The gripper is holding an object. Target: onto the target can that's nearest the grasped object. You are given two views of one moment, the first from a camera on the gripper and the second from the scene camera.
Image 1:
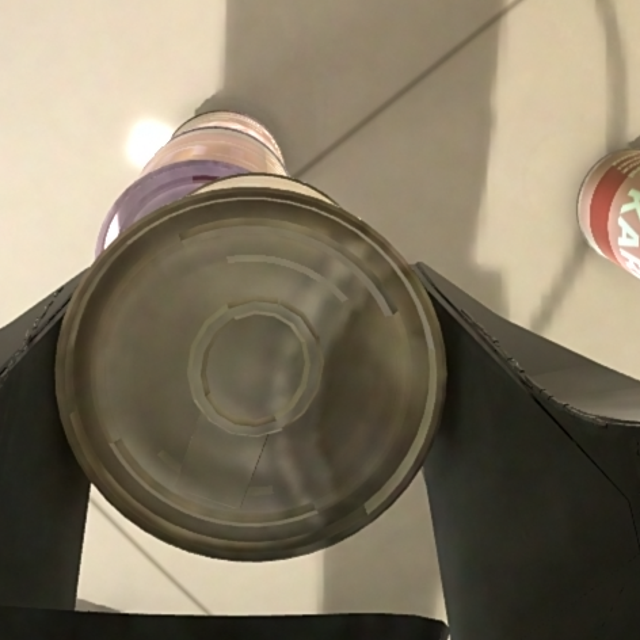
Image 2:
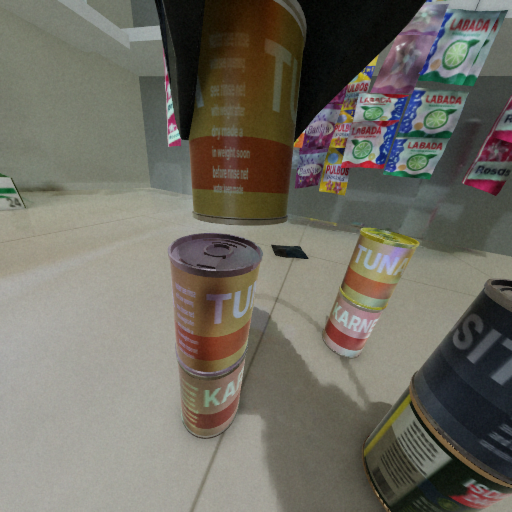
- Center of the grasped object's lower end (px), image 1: (256, 291)
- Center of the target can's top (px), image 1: (202, 268)
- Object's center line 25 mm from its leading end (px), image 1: (255, 313)
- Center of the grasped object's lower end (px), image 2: (241, 217)
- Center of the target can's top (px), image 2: (217, 247)
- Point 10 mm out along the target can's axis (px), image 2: (218, 231)
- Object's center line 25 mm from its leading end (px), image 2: (242, 170)
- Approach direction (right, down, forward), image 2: [-0.13, 0.90, 0.41]
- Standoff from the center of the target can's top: 17.9 mm
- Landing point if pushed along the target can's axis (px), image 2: (238, 245)
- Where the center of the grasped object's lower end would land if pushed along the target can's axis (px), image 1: (256, 271)

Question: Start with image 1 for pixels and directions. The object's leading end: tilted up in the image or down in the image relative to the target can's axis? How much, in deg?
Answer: 7° down

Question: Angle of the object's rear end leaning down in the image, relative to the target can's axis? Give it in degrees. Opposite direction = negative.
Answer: -7

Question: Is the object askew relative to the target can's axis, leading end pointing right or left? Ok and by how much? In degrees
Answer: 1° right

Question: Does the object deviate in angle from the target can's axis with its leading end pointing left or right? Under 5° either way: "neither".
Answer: neither

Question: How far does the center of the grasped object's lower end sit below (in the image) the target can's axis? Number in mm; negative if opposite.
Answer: +0.7

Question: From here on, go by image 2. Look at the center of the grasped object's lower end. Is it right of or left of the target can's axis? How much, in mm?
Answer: 12.2 mm right

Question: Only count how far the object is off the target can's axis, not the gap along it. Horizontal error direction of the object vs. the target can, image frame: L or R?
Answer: R
